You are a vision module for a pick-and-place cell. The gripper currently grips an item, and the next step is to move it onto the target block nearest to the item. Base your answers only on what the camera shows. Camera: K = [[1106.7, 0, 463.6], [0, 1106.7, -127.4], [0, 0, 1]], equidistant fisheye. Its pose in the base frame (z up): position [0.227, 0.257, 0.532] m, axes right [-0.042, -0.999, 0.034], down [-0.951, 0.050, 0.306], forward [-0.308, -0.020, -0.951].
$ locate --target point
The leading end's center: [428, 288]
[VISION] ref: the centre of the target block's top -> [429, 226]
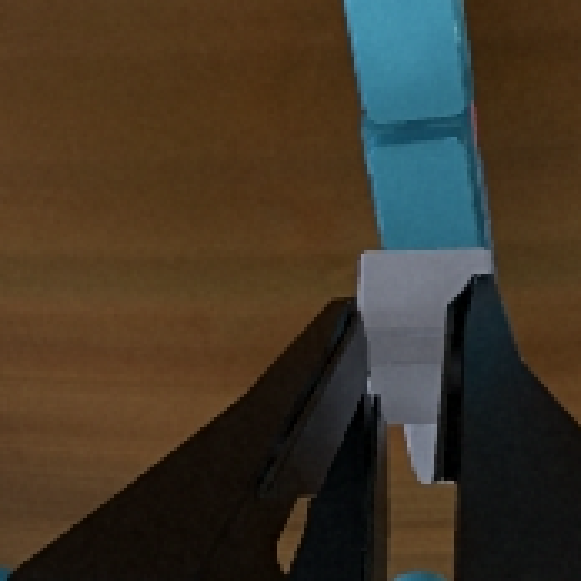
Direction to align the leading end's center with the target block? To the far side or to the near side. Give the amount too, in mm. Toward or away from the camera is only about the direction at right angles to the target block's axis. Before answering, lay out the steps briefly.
Leading end at [428, 288], target block at [429, 226]
Gap along the axis ≈ 27.8 mm
Pushed straight on, it lands at [427, 192]
Its miss has a component of 34.6 px to the near side
Scale that way ≈ 4.41 px/mm
Offset = 34.6 / 4.41 = 7.8 mm
Final answer: Far side, 7.8 mm

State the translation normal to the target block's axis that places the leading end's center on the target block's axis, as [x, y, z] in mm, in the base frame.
[-7.9, 0.2, 0.0]

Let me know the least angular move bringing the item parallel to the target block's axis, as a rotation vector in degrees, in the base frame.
[1, 12, 0]

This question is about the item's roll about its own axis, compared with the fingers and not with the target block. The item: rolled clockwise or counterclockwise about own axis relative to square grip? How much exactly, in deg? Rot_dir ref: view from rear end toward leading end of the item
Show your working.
Across its leading end, its midline runs from [366, 290] to [491, 286]
Square in the fingers, that would run from [367, 296] to [490, 280]
So it's rolled about 9° clockwise
Final answer: Clockwise, 9°

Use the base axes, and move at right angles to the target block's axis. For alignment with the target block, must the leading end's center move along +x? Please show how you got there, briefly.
Move right ≈ 0.2 mm, along [-0.05, -1.00, 0.00]
Move to the far side ≈ 7.9 mm, along [-1.00, 0.05, 0.00]
x: 0.2 × -0.05 + 7.9 × -1.0 = -7.9 mm
Final answer: No

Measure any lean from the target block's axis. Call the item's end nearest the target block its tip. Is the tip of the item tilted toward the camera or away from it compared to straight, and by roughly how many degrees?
Toward the camera, 12°

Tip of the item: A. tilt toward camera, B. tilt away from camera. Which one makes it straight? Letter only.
B

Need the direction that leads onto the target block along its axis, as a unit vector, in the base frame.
[0.00, 0.00, -1.00]

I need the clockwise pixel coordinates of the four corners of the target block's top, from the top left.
[366, 147], [465, 137], [486, 298], [396, 307]

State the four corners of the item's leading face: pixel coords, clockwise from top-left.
[360, 250], [490, 246], [492, 322], [371, 326]

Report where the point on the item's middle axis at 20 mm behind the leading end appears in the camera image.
[428, 391]

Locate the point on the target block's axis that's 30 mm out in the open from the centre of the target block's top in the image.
[430, 333]

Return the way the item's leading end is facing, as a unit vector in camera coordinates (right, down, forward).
[-0.02, -0.50, 0.86]

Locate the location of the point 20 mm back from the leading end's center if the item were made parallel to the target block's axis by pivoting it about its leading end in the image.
[429, 373]
